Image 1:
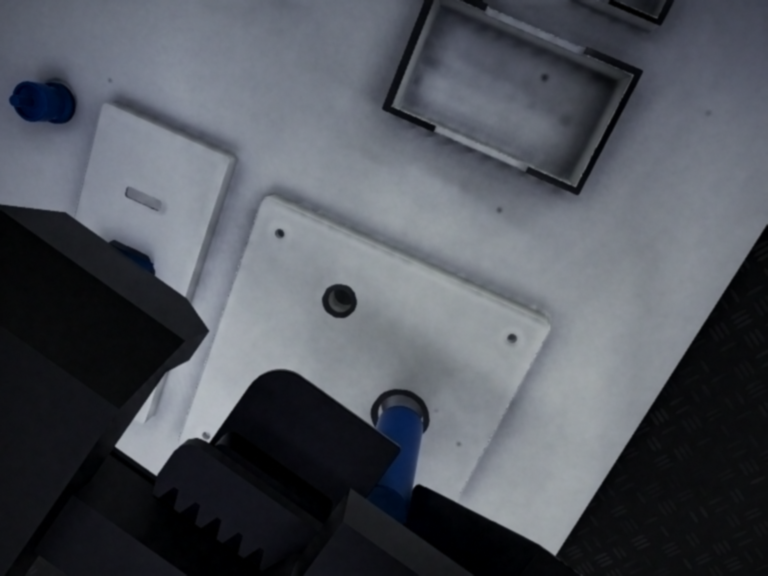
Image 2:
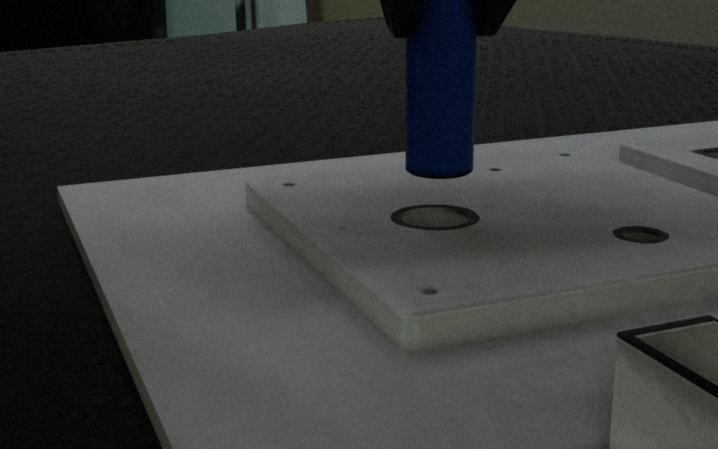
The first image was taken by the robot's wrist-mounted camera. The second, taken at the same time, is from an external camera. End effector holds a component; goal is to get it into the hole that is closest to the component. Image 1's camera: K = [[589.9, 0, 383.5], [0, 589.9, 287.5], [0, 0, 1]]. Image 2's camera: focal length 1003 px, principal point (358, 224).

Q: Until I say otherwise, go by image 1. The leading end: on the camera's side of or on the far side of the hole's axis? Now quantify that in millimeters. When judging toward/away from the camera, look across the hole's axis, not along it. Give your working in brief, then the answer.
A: Image 1: leading end at (400, 426), hole at (400, 415)
Image 2: leading end at (439, 170), hole at (434, 217)
Let g be the gap along the axis, d the offset away from image 1's camera, and s the offset to the right in image 1
s ≈ 1.0 mm
In image 1 it looks 3.4 mm out along the axis: 0.48 g + 0.88 d = 3.4
In image 2 it looks 11.2 mm out along the axis: 0.96 g + 0.23 d - 0.17 s = 11.2
Solving: g = 12.6 mm, d = -3.0 mm
=> camera's side, 3.0 mm
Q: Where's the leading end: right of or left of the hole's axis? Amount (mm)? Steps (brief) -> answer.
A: Leading end at (400, 426), hole at (400, 415)
Gap along the axis ≈ 12.6 mm
Pushed straight in, it lands at (404, 409)
Its miss has a component of 2.7 px right
Scale that way ≈ 2.68 px/mm
Offset = 2.7 / 2.68 = 1.0 mm
=> right, 1.0 mm
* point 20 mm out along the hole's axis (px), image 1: (392, 443)
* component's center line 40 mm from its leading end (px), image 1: (383, 492)
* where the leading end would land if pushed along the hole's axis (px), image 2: (438, 220)
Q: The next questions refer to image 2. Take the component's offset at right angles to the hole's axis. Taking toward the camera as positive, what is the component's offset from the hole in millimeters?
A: 3.0 mm
